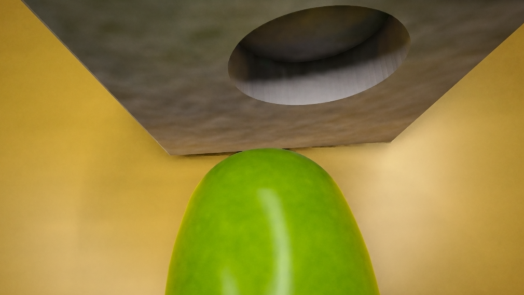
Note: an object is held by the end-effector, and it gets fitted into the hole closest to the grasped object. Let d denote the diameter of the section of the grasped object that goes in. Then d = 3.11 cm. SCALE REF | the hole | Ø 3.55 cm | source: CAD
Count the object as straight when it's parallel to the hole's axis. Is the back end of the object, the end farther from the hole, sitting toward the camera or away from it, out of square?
Away from it

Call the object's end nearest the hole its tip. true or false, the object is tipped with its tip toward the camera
true

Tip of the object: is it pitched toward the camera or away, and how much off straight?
Toward, 5°

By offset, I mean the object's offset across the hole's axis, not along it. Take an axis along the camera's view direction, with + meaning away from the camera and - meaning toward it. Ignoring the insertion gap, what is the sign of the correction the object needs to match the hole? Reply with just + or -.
-

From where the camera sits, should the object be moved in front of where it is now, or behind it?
in front

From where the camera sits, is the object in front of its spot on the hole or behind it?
behind

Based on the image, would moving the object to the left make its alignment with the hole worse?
Yes

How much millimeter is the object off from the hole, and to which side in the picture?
12.0 mm to the left

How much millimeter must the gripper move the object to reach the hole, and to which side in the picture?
12.0 mm to the right
